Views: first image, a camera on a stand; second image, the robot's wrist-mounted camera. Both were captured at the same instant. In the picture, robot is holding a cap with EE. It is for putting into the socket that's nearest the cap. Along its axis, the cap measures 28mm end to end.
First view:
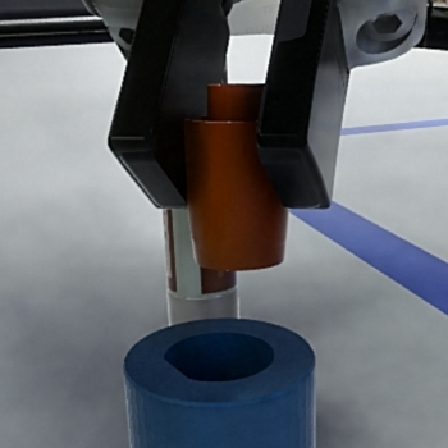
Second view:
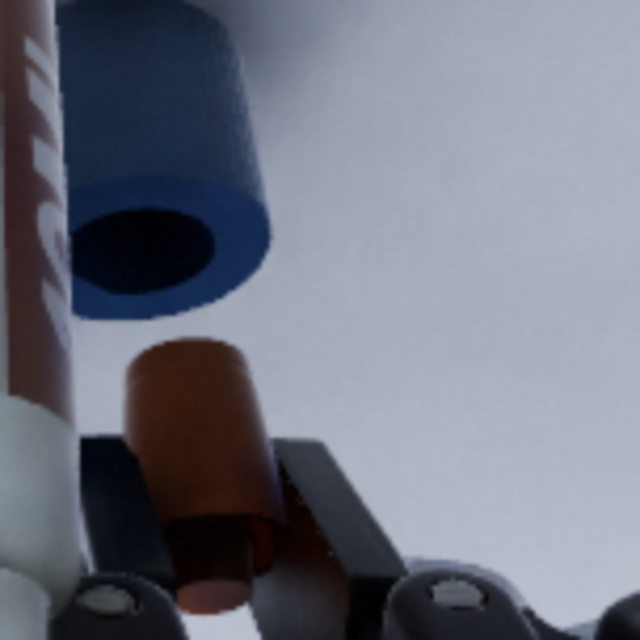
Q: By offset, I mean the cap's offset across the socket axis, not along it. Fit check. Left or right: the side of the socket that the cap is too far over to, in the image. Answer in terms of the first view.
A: Right

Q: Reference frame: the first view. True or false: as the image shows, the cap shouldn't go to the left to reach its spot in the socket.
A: False

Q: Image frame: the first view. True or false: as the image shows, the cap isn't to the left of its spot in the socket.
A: True

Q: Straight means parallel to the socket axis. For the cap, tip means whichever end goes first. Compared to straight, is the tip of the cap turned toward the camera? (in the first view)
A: Yes
